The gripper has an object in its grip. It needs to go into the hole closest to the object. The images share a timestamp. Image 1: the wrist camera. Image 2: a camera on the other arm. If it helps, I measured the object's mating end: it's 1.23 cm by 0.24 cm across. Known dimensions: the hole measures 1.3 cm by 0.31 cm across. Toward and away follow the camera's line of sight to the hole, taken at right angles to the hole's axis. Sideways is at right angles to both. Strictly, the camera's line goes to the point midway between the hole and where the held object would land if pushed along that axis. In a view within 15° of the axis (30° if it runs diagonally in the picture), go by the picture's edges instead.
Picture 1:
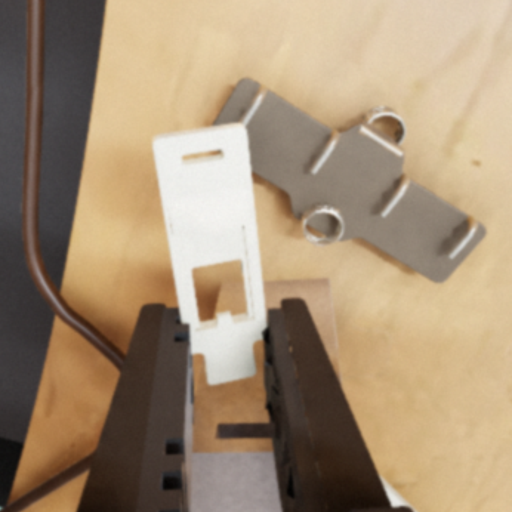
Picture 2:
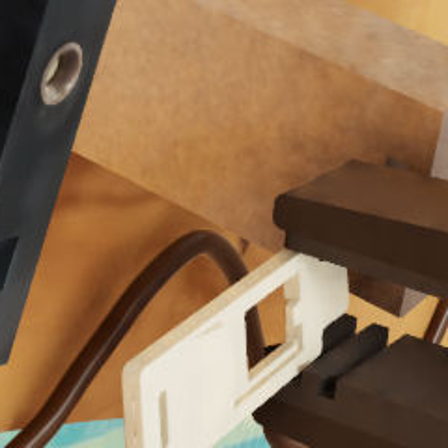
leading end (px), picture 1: (231, 376)
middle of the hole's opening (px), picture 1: (256, 430)
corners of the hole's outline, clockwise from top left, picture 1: (217, 423), (296, 422), (296, 437), (214, 438)
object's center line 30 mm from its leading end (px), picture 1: (207, 195)
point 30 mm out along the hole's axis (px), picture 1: (235, 265)
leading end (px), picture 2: (338, 273)
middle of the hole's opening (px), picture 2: (387, 212)
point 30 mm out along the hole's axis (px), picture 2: (246, 317)
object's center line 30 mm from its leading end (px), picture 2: (188, 391)
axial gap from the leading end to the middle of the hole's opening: 11.3 mm
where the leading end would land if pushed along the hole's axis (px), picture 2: (387, 235)
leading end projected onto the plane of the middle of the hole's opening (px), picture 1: (239, 434)

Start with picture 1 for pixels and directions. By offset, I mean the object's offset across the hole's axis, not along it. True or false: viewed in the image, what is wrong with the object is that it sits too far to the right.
False

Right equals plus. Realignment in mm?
2.7 mm

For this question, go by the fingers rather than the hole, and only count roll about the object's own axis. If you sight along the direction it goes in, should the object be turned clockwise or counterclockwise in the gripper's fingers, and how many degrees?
Clockwise, 7 degrees

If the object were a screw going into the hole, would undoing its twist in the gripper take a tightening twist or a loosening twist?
It would take a tightening twist of 7 degrees.

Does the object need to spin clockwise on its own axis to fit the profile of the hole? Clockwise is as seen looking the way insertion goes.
yes

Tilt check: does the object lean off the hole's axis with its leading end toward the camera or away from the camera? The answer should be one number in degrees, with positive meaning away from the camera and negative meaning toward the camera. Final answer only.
1

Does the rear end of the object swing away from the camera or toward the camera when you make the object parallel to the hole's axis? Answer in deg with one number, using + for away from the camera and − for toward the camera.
1
